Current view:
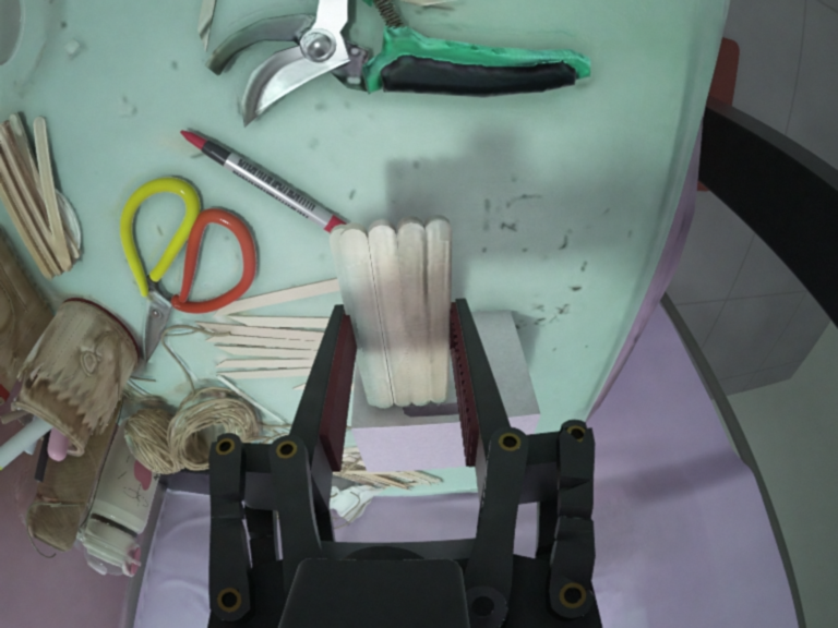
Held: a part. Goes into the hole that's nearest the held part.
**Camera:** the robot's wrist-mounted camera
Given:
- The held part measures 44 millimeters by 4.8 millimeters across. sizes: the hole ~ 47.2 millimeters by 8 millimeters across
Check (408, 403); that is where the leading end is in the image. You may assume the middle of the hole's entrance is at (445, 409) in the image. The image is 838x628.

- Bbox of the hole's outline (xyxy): [402, 400, 488, 416]
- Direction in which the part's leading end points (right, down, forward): [0.04, 0.71, 0.70]
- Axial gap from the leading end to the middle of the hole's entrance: 2 mm
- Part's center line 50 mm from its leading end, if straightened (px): (401, 342)
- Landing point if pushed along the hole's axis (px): (408, 404)
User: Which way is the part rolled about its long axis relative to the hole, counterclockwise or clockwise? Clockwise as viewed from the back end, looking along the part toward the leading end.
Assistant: Counterclockwise
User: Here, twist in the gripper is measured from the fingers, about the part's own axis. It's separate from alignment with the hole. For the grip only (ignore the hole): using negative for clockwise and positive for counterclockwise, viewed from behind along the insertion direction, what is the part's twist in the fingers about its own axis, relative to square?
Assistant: 3°
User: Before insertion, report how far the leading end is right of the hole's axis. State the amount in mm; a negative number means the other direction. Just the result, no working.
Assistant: -20
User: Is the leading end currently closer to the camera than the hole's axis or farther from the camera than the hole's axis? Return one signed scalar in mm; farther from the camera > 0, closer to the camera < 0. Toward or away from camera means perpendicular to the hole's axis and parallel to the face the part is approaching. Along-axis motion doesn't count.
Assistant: +4
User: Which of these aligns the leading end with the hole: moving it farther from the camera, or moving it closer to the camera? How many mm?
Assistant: Closer, 4 mm
